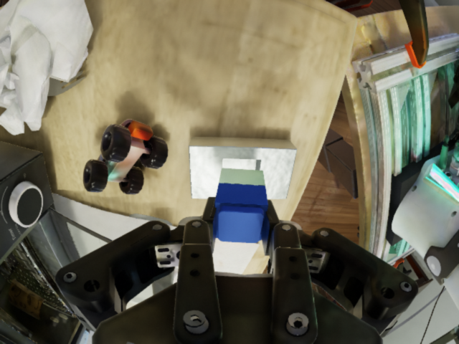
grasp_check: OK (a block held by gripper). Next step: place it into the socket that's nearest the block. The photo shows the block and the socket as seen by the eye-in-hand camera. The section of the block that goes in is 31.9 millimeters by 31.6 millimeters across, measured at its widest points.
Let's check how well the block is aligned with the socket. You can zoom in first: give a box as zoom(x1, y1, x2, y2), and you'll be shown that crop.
zoom(160, 130, 290, 260)
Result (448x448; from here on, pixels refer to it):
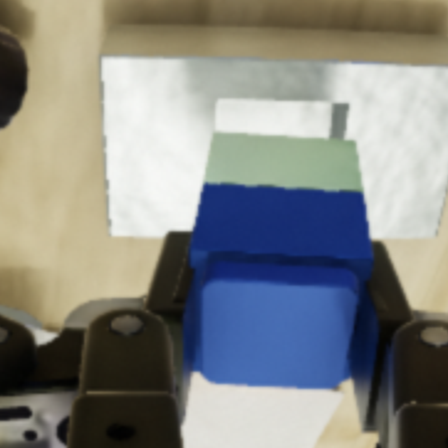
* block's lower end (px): (280, 195)
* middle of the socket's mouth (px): (279, 158)
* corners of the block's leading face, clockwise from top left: (212, 130), (357, 138), (340, 252), (210, 245)
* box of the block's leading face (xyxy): [210, 130, 357, 252]
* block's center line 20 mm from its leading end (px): (280, 249)
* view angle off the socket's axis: 30.7 degrees
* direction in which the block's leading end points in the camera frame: [0.05, -0.50, 0.87]
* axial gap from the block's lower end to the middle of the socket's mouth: 21.6 mm
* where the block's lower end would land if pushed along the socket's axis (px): (272, 148)

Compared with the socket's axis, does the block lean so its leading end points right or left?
right

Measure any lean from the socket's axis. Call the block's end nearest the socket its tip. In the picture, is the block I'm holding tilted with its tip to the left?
No

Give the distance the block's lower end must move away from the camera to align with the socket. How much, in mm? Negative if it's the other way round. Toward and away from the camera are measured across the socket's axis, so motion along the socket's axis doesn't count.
3.3

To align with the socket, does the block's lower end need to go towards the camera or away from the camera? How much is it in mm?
3.3 mm away

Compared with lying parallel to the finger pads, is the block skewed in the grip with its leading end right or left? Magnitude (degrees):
0.2 degrees right

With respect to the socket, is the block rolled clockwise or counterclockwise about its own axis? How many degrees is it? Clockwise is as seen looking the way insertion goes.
0.7 degrees counterclockwise

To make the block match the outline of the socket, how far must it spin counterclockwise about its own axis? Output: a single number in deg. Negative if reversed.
-0.7
